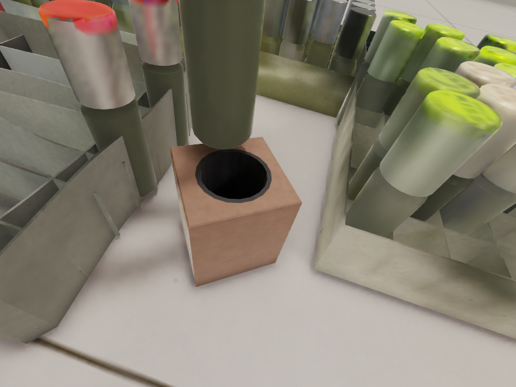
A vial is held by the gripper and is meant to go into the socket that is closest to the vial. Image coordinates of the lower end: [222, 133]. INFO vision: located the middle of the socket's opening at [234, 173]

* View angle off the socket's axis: 46 deg
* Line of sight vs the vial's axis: 55 deg
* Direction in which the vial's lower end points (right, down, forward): [-0.10, 0.66, 0.74]
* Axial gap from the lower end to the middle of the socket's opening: 9 mm
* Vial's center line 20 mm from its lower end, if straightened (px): [225, 74]
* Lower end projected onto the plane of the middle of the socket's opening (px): [222, 154]
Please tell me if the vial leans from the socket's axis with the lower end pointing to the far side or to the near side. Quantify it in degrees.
Near side, 1 deg
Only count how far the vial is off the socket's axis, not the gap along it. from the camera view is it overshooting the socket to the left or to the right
to the left
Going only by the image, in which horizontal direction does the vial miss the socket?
Leftward
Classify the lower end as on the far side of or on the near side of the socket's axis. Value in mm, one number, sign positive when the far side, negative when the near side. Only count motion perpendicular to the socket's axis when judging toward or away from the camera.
+10
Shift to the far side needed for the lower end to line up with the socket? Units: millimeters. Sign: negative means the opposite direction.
-10
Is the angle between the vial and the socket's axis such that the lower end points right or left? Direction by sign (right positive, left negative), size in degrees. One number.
+2
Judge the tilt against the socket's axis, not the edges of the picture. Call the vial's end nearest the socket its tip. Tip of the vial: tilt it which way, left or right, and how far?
2° to the left
